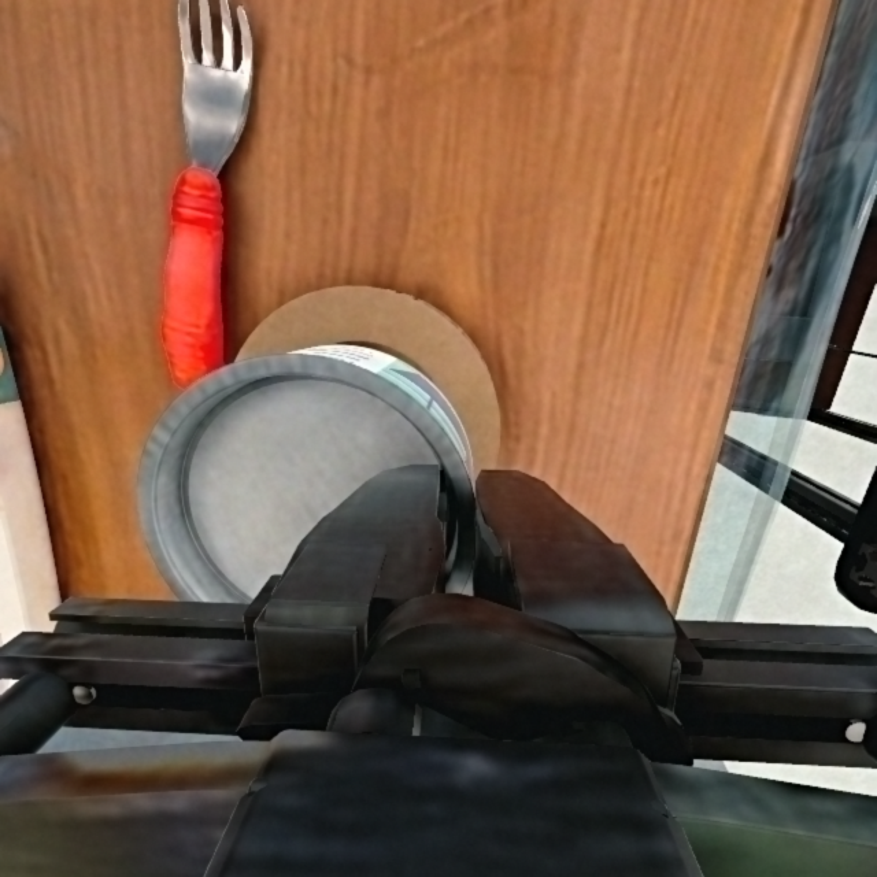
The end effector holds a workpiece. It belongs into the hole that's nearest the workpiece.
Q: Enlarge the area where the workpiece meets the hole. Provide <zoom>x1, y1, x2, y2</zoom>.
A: <zoom>80, 210, 590, 720</zoom>
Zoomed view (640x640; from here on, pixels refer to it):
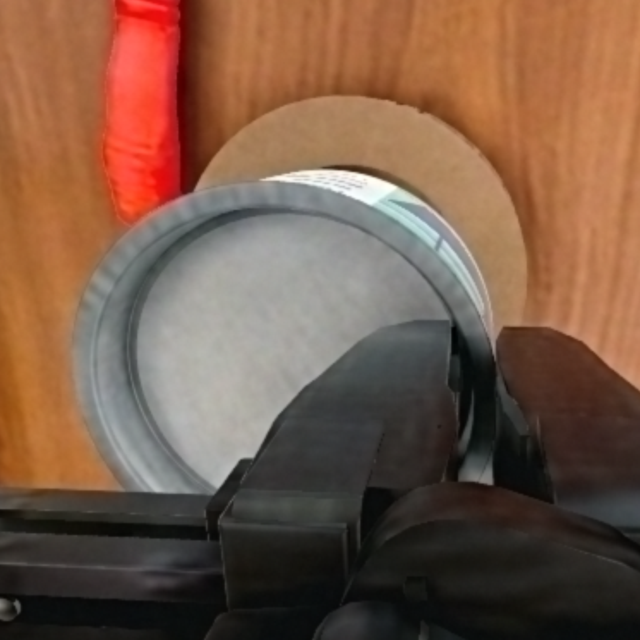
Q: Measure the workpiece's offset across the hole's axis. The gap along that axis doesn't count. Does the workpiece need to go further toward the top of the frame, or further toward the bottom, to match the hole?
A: Further toward the bottom
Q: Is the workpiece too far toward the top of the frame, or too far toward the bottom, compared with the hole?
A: Too far toward the top
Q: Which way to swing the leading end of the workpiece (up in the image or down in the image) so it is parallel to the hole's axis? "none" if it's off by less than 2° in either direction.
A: none
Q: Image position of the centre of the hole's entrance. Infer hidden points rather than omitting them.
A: (351, 280)
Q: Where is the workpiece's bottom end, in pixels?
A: (334, 329)
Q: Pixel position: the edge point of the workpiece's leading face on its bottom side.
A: (342, 468)
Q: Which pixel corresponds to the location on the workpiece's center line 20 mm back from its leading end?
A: (304, 369)
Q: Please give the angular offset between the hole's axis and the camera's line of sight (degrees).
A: 21
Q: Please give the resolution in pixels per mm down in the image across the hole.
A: 3.2
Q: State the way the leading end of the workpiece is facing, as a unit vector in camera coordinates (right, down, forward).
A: [0.07, -0.28, 0.96]
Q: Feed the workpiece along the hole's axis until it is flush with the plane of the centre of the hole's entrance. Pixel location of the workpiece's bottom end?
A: (383, 263)
